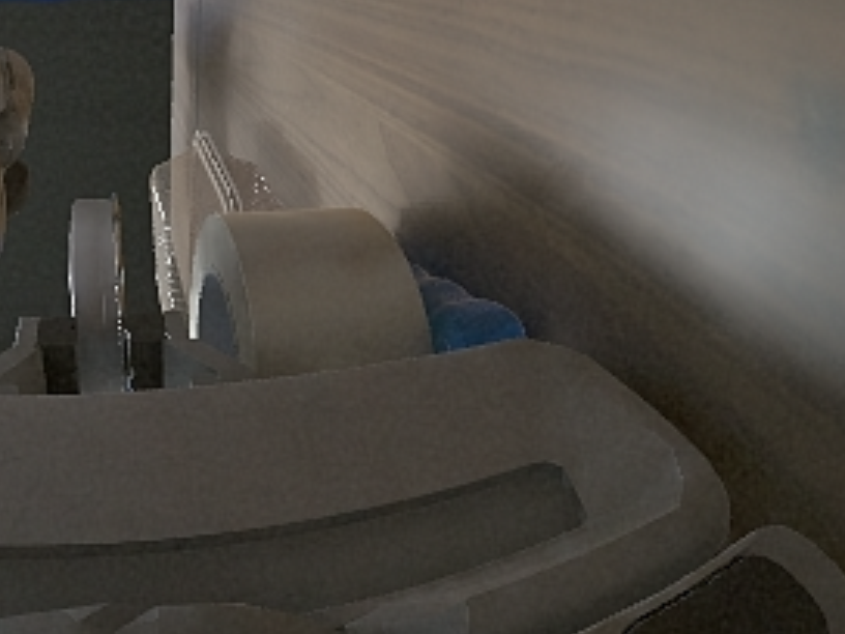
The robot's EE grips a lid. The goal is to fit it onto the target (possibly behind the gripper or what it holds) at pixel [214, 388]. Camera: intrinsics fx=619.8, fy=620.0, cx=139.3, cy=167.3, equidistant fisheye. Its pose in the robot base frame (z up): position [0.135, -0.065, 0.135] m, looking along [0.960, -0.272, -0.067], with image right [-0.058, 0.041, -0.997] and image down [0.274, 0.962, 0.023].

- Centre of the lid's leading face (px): (123, 325)
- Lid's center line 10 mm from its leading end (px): (92, 327)
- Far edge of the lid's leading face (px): (120, 331)
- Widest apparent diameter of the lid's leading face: 264 px
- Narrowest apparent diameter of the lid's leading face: 10 px
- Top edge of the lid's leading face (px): (116, 196)
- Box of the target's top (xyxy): [188, 213, 256, 561]
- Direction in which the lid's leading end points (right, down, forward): [1.00, -0.04, 0.07]
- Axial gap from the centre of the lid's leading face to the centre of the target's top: 2.9 cm
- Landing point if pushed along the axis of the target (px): (211, 321)
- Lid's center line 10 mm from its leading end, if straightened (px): (92, 326)
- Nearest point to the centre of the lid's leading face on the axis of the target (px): (126, 393)
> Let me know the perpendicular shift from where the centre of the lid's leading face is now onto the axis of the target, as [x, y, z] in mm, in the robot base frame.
[1.5, 22.3, 0.0]
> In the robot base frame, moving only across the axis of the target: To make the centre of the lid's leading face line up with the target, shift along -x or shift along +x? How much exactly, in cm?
Can't tell exactly from this view: somewhere between 1.1 cm -x and 1.2 cm +x. I'd look again from closer, or from another side.
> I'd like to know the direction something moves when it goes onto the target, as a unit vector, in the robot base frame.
[0.00, 0.00, -1.00]
